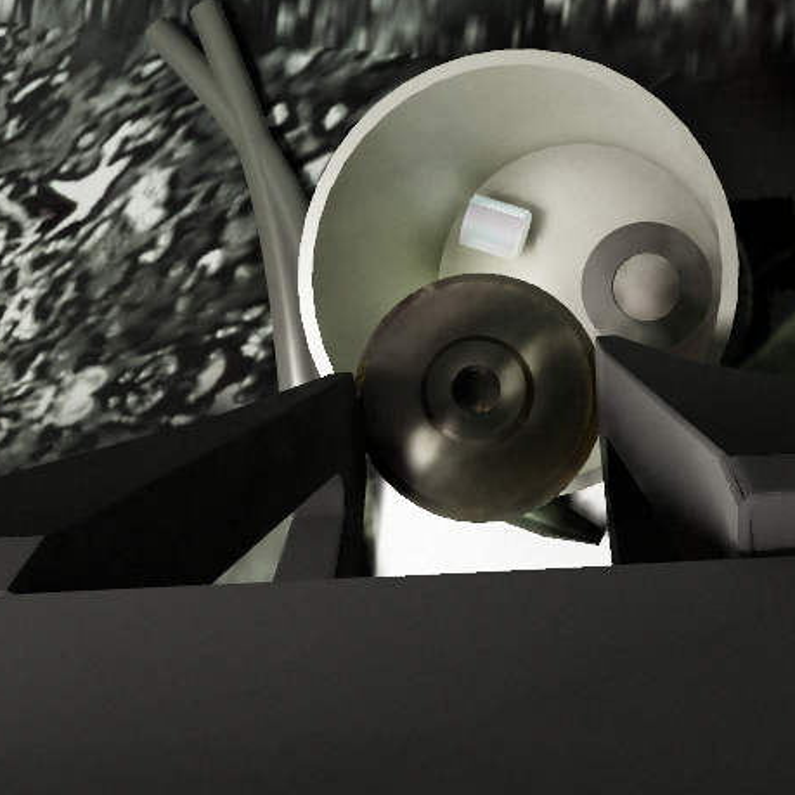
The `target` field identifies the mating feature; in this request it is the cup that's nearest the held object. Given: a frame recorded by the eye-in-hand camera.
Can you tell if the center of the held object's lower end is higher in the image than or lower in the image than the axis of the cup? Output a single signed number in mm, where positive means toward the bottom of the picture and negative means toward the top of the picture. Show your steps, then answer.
Leading end at [480, 399], cup at [506, 274]
Gap along the axis ≈ 7.3 mm
Pushed straight in, it lands at [494, 395]
Its miss has a component of 121.6 px toward the bottom of the picture
Scale that way ≈ 7.53 px/mm
Offset = 121.6 / 7.53 = 16.1 mm
Final answer: 16.1

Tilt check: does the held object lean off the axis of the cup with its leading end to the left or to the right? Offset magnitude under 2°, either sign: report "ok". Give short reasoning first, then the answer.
Leading end at [480, 399]
10 mm back along its center line: [473, 384]
If it were straight, that would be at [458, 404]
The difference has a component of 14.1 px to the right
At about 8.19 px/mm, that's 14.1 / 8.19 = 1.7 mm
Its back end leans asin(1.7 / 10) = 10° that way, so its leading end points to the left
Final answer: Left

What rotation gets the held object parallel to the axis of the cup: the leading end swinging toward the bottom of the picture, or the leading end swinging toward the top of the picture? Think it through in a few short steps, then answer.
Leading end at [480, 399]
10 mm back along its center line: [473, 384]
If it were straight, that would be at [458, 404]
The difference has a component of 20.2 px toward the top of the picture
At about 8.51 px/mm, that's 20.2 / 8.51 = 2.4 mm
Its back end leans asin(2.4 / 10) = 14° that way, so its leading end points toward the bottom of the picture
Final answer: Up

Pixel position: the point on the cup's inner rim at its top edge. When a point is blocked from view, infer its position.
[506, 64]

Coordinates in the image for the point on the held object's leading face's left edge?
[359, 393]

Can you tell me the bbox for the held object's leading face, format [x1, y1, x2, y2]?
[360, 281, 603, 523]

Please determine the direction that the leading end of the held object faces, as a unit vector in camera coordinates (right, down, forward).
[0.08, 0.26, 0.96]
